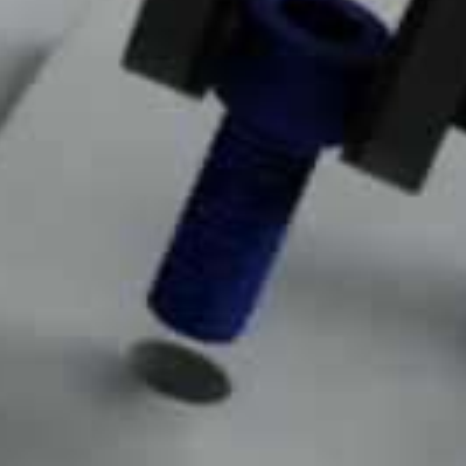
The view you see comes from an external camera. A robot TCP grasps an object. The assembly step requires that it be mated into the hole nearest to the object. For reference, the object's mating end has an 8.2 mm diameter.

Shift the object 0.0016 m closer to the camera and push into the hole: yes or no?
No. That move goes the wrong way. Shift the object 0.0016 m farther from the camera. Then push it straight in.
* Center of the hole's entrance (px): (177, 370)
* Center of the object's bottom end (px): (193, 317)
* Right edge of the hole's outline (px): (230, 392)
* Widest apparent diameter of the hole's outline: 112 px
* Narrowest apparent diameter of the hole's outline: 51 px
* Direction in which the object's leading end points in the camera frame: [-0.34, 0.80, 0.49]
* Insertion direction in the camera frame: [-0.34, 0.82, 0.46]
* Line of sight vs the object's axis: 62°
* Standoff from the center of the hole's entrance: 0.0058 m
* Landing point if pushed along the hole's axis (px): (169, 377)
